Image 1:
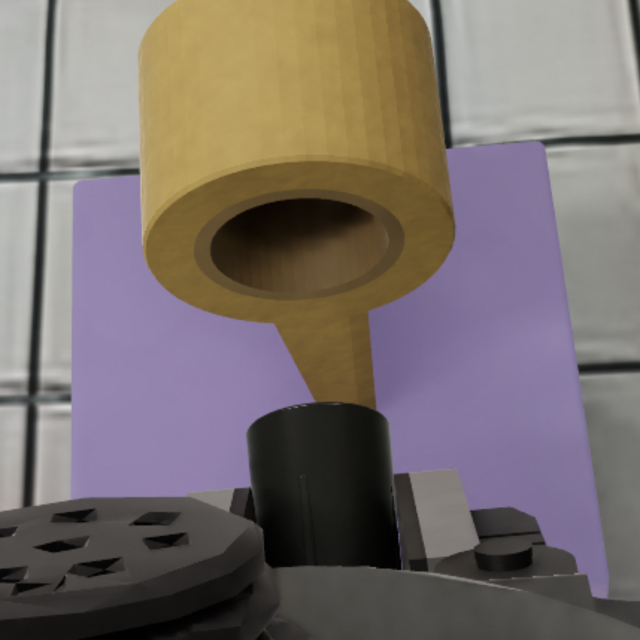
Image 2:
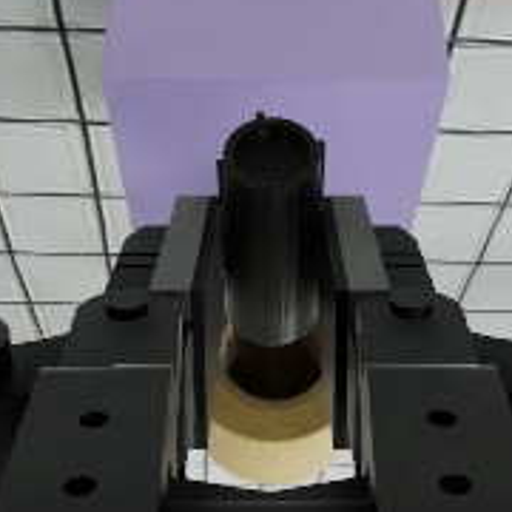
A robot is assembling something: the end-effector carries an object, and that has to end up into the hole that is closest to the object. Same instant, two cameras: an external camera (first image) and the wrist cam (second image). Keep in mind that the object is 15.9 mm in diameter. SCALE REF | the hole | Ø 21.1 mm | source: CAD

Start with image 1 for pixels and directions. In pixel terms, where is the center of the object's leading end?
(317,428)

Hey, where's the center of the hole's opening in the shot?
(299,246)

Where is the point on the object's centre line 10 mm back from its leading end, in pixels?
(325,515)

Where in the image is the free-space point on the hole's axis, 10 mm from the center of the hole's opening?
(305,320)

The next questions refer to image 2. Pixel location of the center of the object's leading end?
(272,304)

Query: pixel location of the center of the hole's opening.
(274,347)

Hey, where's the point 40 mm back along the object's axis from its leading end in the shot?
(271,161)

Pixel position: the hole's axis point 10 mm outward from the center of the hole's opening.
(275,326)

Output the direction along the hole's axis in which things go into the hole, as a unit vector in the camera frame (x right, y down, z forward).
[-0.01, 0.56, 0.83]

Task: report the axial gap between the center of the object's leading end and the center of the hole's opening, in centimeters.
2.55 cm

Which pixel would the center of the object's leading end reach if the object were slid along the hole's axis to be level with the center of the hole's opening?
(272,361)

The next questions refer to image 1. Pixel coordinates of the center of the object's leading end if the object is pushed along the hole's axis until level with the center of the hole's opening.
(301,233)

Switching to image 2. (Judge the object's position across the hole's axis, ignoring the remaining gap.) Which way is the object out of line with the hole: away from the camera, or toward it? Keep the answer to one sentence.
It is out of line toward the camera.

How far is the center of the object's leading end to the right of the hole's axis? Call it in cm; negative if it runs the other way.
-0.05

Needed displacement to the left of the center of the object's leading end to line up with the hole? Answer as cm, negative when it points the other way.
-0.05

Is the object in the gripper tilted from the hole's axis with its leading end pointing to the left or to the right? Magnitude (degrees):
0°

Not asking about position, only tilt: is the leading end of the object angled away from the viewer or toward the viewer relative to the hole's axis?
Toward
